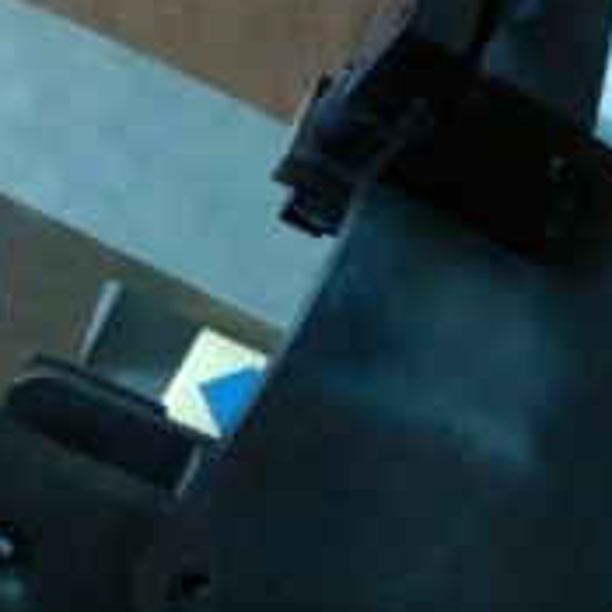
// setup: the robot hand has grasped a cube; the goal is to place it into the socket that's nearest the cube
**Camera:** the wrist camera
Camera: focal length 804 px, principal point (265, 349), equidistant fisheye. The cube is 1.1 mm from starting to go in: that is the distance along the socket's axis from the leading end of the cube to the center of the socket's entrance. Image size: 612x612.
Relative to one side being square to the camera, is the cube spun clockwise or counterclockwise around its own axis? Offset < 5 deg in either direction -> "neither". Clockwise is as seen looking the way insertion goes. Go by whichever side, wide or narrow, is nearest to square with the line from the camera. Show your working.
Across its leading end, its midline runs from (179, 369) to (370, 455)
Square to the camera, that would run from (177, 377) to (376, 449)
So it's rolled about 11° clockwise
Final answer: Clockwise
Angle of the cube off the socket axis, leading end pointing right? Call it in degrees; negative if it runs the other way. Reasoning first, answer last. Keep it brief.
Leading end at (276, 413)
10 mm back along its center line: (263, 451)
If it were straight, that would be at (263, 451)
The difference has a component of 0.3 px right
At about 4.43 px/mm, that's 0.3 / 4.43 = 0.1 mm
Its rear end leans asin(0.1 / 10) = 1° that way, so its leading end points left
Final answer: -1
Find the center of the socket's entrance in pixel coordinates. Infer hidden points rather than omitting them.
(188, 377)
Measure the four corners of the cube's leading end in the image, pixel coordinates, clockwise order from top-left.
(205, 325), (418, 424), (330, 479), (159, 403)
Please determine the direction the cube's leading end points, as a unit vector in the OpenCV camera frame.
[0.32, -0.83, 0.46]
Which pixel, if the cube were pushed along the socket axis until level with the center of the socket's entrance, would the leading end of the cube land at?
(278, 409)
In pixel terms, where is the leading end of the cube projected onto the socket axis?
(186, 381)
